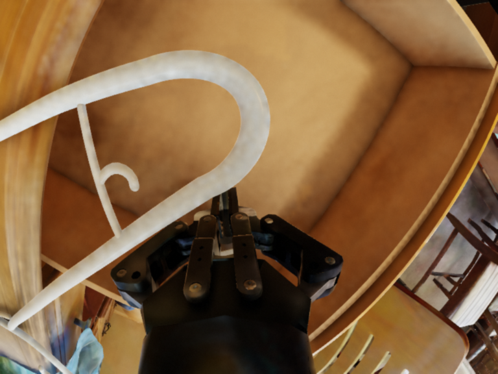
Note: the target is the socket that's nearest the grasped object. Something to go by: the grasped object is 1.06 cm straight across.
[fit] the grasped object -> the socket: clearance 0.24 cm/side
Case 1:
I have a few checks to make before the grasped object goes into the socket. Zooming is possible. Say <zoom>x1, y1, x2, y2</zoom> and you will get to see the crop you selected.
<zoom>180, 170, 280, 270</zoom>
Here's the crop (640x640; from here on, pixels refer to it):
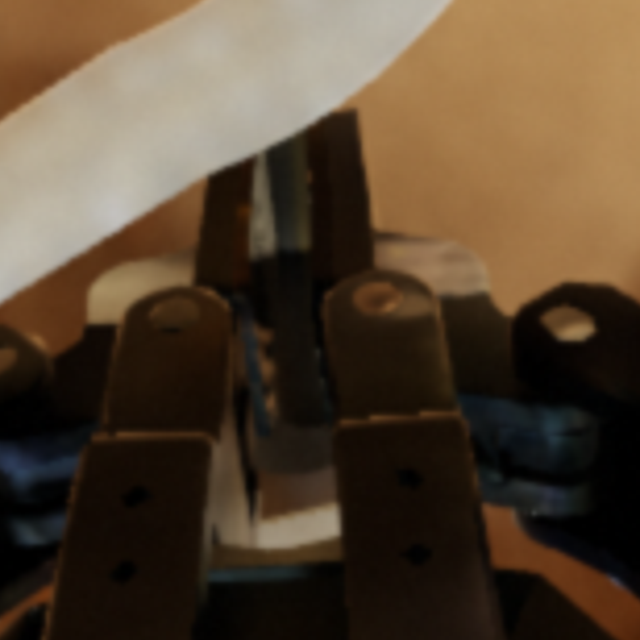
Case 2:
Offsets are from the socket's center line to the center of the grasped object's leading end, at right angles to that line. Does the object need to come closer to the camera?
Yes.
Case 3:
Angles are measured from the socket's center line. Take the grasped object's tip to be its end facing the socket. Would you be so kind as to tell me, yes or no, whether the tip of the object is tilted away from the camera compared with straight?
No
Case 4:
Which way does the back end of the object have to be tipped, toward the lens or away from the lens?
Toward the lens
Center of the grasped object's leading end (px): (313, 414)
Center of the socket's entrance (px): (296, 443)
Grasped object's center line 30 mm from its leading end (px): (295, 210)
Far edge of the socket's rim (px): (293, 412)
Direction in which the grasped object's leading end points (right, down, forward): [0.05, 0.96, 0.29]
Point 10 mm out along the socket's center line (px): (290, 381)
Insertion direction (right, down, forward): [0.03, 0.92, 0.38]
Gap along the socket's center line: 3 mm
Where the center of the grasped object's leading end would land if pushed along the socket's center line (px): (314, 433)
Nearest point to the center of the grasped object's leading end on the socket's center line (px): (294, 424)
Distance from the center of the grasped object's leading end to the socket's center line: 3 mm
